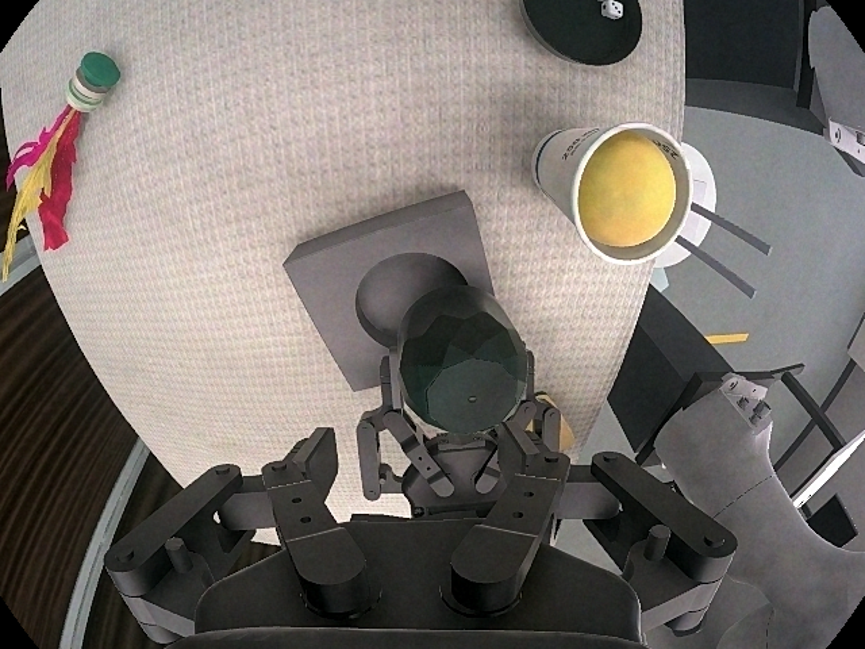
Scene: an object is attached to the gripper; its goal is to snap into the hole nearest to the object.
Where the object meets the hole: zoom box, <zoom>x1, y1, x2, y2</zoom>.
<zoom>270, 160, 590, 480</zoom>
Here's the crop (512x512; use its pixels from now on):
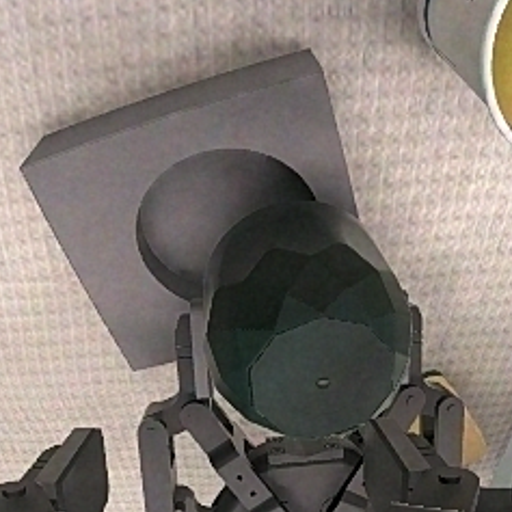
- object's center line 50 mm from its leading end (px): (314, 354)
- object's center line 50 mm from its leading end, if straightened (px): (311, 376)
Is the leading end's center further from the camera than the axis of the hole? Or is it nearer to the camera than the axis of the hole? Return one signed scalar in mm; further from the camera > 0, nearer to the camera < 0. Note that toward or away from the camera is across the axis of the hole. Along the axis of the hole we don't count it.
20.2
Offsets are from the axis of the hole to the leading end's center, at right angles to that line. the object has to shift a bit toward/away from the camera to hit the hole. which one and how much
toward, 20.2 mm
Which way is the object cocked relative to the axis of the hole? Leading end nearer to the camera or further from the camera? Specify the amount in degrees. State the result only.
further, 10.6°
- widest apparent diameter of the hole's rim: 186 px
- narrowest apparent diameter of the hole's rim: 160 px
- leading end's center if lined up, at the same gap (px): (229, 254)
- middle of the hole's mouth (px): (229, 235)
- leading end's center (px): (296, 288)
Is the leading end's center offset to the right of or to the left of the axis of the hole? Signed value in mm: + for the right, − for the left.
25.2
